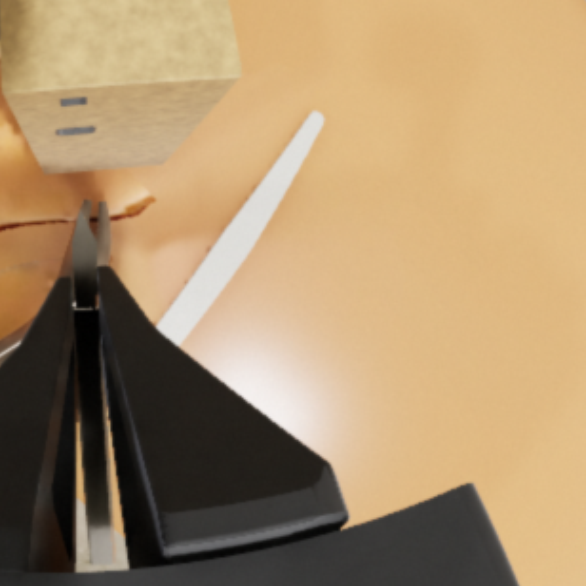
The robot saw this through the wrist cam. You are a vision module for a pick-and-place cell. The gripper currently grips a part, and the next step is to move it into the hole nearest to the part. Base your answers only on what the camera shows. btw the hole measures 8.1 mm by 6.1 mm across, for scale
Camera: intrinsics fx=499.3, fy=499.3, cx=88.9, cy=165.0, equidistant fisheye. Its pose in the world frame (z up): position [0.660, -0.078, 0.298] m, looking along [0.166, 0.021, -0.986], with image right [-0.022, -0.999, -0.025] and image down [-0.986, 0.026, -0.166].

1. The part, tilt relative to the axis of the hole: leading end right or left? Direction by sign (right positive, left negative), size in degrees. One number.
1
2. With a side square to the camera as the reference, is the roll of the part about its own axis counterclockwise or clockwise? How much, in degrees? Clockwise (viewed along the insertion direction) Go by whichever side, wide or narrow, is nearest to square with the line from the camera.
Unclear from this view: somewhere between 1 deg clockwise and 30 deg counterclockwise. I'd look again from closer, or from another side.
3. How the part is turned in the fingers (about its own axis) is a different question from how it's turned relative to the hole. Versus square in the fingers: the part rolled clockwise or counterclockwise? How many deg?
Hard to tell from this view: somewhere between 3 deg clockwise and 28 deg counterclockwise. A closer look or another angle would help.
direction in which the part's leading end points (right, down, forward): [-0.06, -0.99, 0.14]
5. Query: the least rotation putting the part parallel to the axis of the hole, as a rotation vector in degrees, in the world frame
[0, 2, 2]
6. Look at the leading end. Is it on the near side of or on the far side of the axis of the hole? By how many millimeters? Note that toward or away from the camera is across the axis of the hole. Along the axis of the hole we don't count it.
far side, 6.1 mm
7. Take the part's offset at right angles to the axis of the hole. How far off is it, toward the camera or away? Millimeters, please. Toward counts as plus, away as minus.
-6.1 mm
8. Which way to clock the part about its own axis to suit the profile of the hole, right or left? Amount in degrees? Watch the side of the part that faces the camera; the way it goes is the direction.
Can't tell exactly from this view: probably between 13 deg left and 18 deg right. A closer look or another angle would help.
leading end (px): (80, 209)
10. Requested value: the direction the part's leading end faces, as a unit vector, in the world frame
[1.00, 0.04, 0.03]
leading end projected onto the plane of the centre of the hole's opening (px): (74, 137)
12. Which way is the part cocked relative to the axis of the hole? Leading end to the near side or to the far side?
near side
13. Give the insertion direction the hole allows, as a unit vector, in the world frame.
[1.00, 0.06, 0.00]
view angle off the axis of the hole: 76 deg
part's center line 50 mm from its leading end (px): (92, 408)
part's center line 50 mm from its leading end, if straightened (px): (98, 410)
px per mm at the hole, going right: 4.3
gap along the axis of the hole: 17.8 mm
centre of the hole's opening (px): (75, 131)
